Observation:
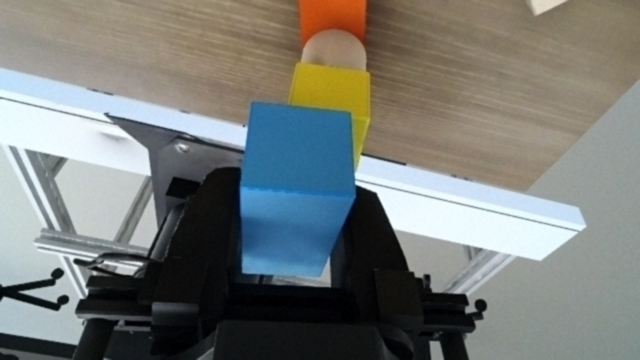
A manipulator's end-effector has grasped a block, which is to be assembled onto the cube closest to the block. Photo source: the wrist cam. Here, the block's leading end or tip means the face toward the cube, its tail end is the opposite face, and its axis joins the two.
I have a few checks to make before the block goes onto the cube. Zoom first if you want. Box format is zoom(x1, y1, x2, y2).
zoom(220, 0, 480, 260)
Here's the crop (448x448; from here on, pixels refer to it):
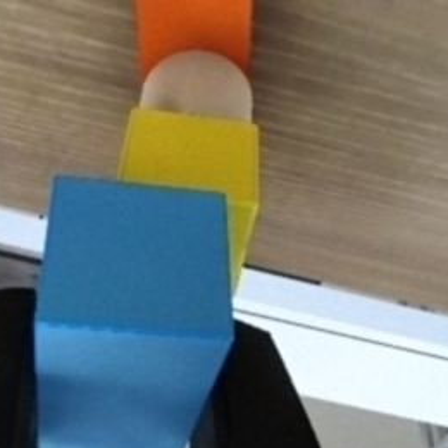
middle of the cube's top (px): (179, 247)
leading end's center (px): (125, 285)
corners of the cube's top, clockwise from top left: (113, 183), (260, 202), (235, 301), (109, 285)
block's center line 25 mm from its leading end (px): (120, 394)
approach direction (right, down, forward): [0.08, -0.75, 0.66]
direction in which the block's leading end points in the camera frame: [0.00, -0.84, 0.55]
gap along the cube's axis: 11.2 mm
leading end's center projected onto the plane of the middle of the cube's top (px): (132, 248)
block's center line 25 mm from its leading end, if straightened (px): (108, 383)
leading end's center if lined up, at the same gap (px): (175, 284)
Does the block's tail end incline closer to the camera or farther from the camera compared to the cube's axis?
farther
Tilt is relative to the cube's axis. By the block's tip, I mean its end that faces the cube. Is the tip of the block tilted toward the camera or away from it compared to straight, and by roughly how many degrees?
Toward the camera, 8°
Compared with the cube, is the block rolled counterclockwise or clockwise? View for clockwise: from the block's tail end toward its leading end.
clockwise
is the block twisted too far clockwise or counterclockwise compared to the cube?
clockwise
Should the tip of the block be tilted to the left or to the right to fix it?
The tip should be tilted to the right.
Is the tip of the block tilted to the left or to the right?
The tip is tilted to the left.
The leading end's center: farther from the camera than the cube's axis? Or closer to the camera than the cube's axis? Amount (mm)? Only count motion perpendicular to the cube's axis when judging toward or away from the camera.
farther, 2.4 mm
